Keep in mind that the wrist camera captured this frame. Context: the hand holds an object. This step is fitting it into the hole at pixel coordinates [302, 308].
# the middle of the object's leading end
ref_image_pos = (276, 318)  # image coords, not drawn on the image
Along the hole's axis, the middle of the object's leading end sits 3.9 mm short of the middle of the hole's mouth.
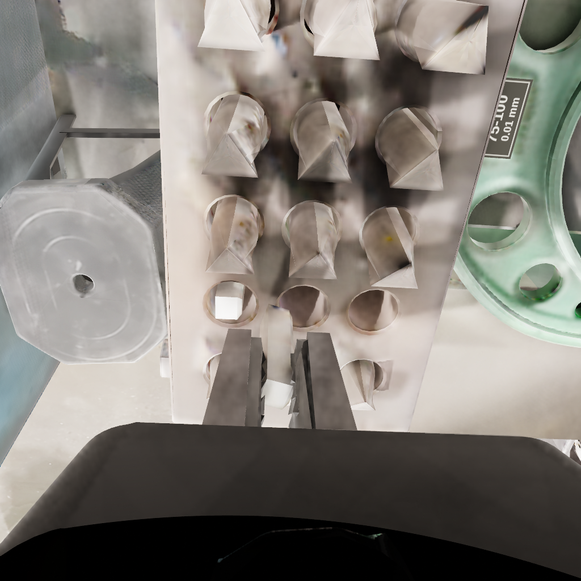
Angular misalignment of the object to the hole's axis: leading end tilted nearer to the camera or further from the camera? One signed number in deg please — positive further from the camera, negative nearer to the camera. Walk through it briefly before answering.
If it were straight, the object would be seen about 33° from end-on
It's seen about 32° from end-on
Its rear end leans 33 - 32 = 1° nearer to the camera, so its leading end points further from the camera
So: 1

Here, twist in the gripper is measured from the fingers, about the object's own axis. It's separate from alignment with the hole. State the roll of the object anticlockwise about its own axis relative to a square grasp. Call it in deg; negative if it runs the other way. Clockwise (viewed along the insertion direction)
-16

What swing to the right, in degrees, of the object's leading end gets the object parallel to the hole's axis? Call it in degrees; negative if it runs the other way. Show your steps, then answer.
Leading end at (276, 318)
20 mm back along its center line: (276, 372)
If it were straight, that would be at (276, 374)
The difference has a component of 1.0 px to the right
At about 5.11 px/mm, that's 1.0 / 5.11 = 0.2 mm
Its rear end leans asin(0.2 / 20) = 1° that way, so its leading end points to the left
So: 1

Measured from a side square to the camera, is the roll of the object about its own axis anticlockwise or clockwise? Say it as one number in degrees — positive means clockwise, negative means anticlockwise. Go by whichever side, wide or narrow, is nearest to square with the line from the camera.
19

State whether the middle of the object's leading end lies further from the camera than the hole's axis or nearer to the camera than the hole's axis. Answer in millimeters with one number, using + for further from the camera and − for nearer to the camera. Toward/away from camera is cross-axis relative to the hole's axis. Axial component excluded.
-0.2

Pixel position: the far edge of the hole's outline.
(303, 330)

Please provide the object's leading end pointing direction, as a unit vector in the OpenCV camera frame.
[-0.02, -0.49, 0.87]

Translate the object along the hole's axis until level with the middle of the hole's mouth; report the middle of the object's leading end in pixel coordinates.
(276, 309)

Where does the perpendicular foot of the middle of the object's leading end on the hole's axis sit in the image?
(303, 318)
